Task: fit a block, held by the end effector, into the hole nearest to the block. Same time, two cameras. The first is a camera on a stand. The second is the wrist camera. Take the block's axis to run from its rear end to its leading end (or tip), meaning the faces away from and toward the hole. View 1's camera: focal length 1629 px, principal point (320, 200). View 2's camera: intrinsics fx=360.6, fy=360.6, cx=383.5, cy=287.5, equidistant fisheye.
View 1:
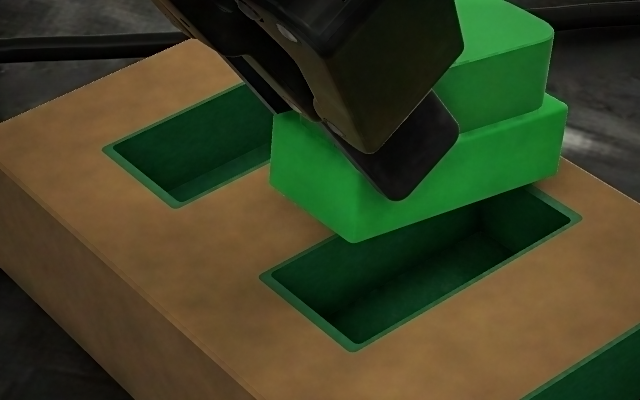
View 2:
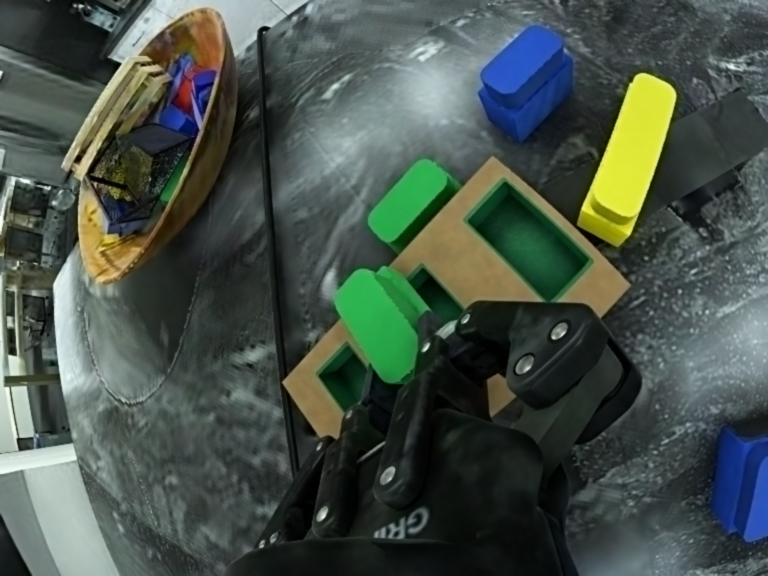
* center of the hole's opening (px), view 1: (422, 247)
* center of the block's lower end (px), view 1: (415, 178)
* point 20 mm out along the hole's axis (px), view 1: (419, 176)
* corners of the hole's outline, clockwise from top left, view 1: (268, 274), (479, 160), (573, 220), (357, 345)
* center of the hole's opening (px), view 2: (440, 327)
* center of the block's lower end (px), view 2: (412, 330)
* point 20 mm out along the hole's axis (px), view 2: (428, 328)
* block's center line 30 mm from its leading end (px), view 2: (381, 324)
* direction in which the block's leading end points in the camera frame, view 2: [0.55, 0.19, 0.81]
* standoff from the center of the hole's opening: 10.2 mm
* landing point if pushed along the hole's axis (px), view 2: (418, 329)
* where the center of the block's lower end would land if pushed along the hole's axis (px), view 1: (417, 213)

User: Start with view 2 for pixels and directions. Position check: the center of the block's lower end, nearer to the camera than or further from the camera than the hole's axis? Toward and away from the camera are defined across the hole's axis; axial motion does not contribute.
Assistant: further

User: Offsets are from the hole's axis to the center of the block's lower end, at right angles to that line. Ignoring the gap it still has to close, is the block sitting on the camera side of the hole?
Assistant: No

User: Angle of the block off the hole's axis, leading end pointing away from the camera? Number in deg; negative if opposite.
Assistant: -7

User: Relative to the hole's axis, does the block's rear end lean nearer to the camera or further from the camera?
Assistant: further

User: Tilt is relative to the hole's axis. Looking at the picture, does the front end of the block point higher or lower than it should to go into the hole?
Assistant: lower

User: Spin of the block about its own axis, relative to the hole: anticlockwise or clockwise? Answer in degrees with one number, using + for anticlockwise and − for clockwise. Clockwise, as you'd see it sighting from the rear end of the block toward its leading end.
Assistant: 0

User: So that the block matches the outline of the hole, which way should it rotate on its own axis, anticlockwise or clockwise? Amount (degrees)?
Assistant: 0 degrees

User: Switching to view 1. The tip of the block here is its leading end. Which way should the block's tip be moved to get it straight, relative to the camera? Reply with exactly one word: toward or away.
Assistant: away

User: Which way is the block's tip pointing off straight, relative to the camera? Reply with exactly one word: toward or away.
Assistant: toward
